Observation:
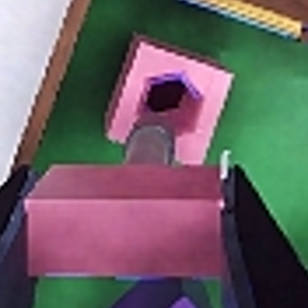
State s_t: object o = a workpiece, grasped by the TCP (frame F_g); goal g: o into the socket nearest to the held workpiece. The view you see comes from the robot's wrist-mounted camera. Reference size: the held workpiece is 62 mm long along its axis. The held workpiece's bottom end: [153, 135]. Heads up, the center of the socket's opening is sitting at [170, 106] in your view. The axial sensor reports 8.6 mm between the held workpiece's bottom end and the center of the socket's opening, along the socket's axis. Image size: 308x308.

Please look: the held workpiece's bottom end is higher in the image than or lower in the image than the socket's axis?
lower
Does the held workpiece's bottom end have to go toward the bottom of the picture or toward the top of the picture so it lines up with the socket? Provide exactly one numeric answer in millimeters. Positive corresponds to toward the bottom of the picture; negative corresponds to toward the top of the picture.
-5.3
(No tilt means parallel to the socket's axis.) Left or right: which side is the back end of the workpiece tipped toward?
Left
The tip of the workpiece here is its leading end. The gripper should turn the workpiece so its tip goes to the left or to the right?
So the tip goes to the left.
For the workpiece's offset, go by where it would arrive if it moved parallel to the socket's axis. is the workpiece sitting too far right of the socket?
no
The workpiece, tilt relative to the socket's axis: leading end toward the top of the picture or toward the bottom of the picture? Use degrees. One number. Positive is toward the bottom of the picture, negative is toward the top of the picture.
0.6
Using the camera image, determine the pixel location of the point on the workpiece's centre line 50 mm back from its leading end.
[132, 209]
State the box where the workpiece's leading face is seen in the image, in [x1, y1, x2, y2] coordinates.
[130, 112, 176, 158]
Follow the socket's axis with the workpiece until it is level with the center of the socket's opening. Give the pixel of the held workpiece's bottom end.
[150, 126]
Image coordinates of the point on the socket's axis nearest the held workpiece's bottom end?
[174, 113]
